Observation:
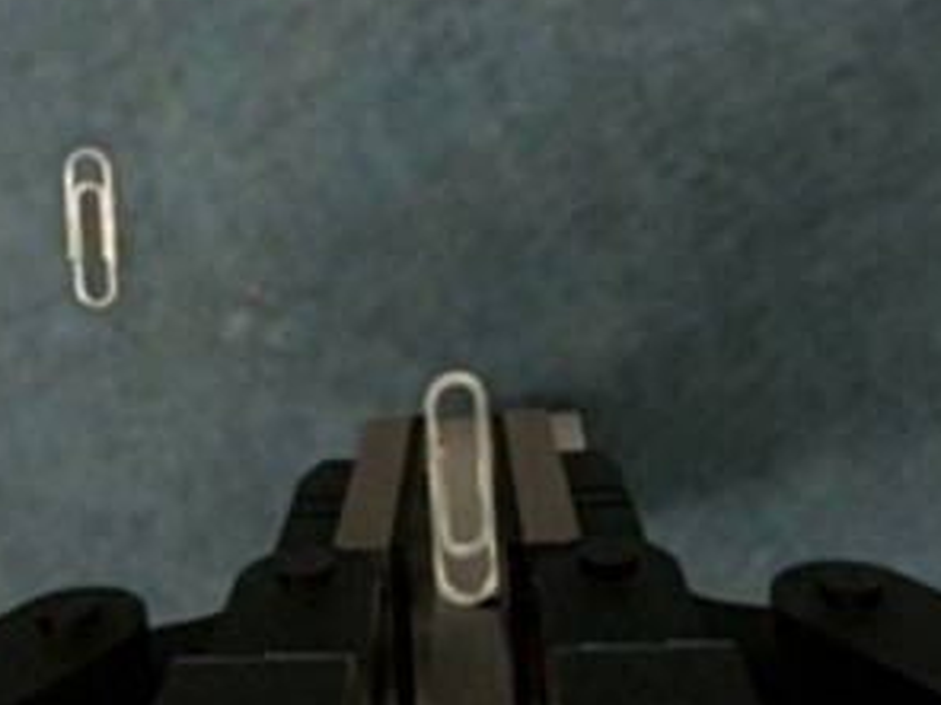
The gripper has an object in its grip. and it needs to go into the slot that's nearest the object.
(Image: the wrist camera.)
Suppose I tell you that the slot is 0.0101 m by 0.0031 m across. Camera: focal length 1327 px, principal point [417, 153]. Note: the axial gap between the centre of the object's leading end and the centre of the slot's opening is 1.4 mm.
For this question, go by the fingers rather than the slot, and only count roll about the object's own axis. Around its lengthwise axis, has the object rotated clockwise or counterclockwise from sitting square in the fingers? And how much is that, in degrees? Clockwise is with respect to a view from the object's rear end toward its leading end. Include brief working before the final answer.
Across its leading end, its midline runs from [444, 606] to [495, 597]
Square in the fingers, that would run from [443, 603] to [496, 601]
So it's rolled about 16° counterclockwise
Answer: 16° counterclockwise
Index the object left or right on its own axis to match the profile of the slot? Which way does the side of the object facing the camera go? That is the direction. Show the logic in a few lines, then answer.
Across its leading end, its midline runs from [444, 606] to [495, 597]
Matched to the slot, that would run from [443, 602] to [496, 601]
So it's rolled about 17° right
Answer: left
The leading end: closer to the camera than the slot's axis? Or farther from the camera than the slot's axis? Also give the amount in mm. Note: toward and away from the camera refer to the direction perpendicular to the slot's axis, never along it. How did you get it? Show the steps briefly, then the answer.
Leading end at [469, 602], slot at [520, 601]
Gap along the axis ≈ 1.4 mm
Pushed straight in, it lands at [470, 613]
Its miss has a component of 8.4 px closer to the camera
Scale that way ≈ 3.65 px/mm
Offset = 8.4 / 3.65 = 2.3 mm
Answer: 2.3 mm closer
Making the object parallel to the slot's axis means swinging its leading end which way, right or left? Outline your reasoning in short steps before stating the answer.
Leading end at [469, 602]
20 mm back along its center line: [461, 443]
If it were straight, that would be at [456, 438]
The difference has a component of 4.8 px right
At about 8.56 px/mm, that's 4.8 / 8.56 = 0.6 mm
Its rear end leans asin(0.6 / 20) = 2° that way, so its leading end points left
Answer: right
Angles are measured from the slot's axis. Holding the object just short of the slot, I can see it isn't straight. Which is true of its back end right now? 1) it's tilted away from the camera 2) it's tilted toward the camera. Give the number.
2
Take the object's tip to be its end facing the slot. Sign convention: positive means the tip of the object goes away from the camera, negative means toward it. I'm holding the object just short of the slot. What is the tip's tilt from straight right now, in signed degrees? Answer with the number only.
5
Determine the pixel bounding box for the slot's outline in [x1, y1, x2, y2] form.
[478, 593, 563, 609]
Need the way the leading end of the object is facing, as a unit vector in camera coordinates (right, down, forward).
[0.05, 0.98, 0.17]
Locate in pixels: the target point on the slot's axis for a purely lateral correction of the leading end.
[520, 590]
